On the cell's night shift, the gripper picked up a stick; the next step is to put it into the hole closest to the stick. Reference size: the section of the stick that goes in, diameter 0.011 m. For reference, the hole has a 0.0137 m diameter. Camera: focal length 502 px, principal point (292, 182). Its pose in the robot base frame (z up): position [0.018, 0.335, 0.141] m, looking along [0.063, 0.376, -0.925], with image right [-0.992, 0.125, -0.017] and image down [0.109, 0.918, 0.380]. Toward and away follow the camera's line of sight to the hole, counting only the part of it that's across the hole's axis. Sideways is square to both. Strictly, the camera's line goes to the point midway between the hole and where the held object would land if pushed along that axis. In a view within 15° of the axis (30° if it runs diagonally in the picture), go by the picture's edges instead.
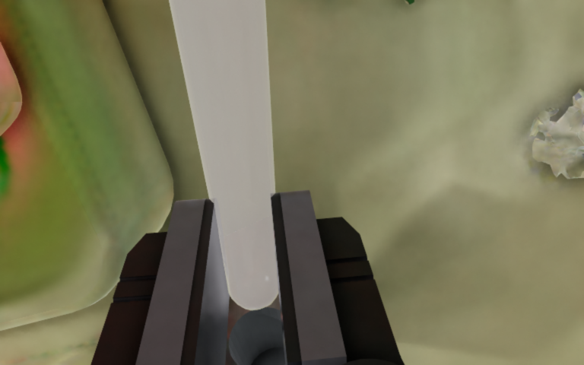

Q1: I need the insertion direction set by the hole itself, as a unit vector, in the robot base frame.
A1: [0.00, 0.90, -0.44]
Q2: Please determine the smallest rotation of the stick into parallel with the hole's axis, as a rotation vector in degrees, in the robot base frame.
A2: [-21, 2, 3]
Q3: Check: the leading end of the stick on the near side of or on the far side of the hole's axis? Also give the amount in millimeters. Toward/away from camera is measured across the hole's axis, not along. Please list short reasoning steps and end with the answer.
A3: Leading end at (257, 303), hole at (262, 339)
Gap along the axis ≈ 6.5 mm
Pushed straight in, it lands at (262, 318)
Its miss has a component of 18.9 px to the far side
Scale that way ≈ 4.62 px/mm
Offset = 18.9 / 4.62 = 4.1 mm
Answer: Far side, 4.1 mm
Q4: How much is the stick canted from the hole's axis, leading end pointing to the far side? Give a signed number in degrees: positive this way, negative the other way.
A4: -19
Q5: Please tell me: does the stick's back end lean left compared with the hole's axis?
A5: No
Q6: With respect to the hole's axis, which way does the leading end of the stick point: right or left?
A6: Left
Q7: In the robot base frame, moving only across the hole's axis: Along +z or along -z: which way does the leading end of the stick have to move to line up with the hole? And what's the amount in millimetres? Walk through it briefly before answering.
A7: Move right ≈ -1.3 mm, along [-0.95, -0.14, -0.29]
Move to the far side ≈ -4.1 mm, along [0.32, -0.42, -0.85]
z: -1.3 × -0.29 + -4.1 × -0.85 = 3.9 mm
Answer: +z, 3.9 mm
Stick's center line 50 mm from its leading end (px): (223, 37)
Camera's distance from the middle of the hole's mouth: 10.3 cm
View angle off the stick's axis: 50°
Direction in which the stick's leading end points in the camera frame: [0.07, 0.89, 0.45]
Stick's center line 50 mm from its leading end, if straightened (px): (184, 99)
